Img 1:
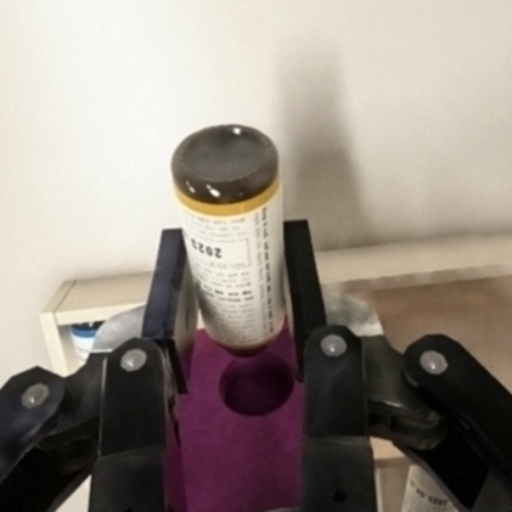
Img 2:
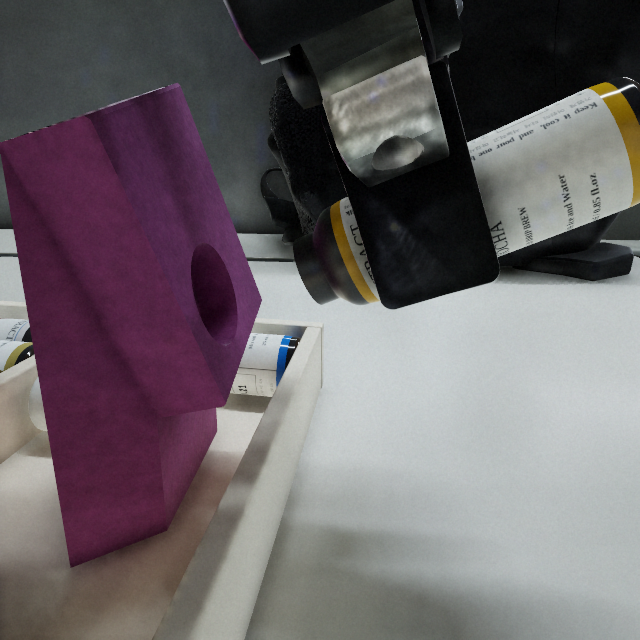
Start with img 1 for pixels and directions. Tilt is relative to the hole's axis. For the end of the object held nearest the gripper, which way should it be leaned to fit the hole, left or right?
left
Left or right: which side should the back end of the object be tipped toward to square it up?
Left
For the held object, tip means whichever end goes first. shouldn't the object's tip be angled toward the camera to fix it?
yes
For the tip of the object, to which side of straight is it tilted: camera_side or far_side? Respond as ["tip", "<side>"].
["tip", "far_side"]
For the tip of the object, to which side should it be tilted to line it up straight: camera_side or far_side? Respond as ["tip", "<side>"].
["tip", "camera_side"]
